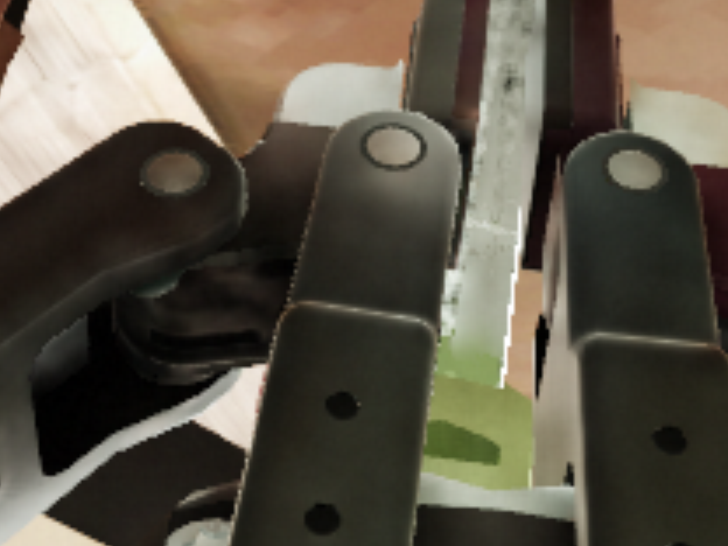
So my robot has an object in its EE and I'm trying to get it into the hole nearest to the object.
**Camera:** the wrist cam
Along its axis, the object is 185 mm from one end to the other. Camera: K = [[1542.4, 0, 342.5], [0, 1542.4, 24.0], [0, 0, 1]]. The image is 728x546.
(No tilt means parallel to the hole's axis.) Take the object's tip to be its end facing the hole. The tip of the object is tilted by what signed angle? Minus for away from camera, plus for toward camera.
-4°
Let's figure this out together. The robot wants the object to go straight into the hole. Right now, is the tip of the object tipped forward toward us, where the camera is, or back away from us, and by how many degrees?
Back away from us, 4 degrees.
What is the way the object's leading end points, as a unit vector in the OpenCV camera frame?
[-0.01, 0.60, 0.80]
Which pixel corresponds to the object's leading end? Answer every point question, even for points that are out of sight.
x=447, y=375
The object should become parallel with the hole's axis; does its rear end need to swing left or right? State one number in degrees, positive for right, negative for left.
-1
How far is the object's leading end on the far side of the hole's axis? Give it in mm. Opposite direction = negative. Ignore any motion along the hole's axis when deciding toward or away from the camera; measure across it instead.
+0.1
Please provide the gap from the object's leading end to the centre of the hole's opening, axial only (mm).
22.5 mm
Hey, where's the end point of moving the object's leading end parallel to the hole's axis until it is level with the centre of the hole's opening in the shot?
x=439, y=438
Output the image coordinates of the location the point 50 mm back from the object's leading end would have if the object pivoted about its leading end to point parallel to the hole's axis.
x=470, y=197
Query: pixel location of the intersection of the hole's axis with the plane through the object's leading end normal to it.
x=446, y=375
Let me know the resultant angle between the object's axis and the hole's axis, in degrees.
4°
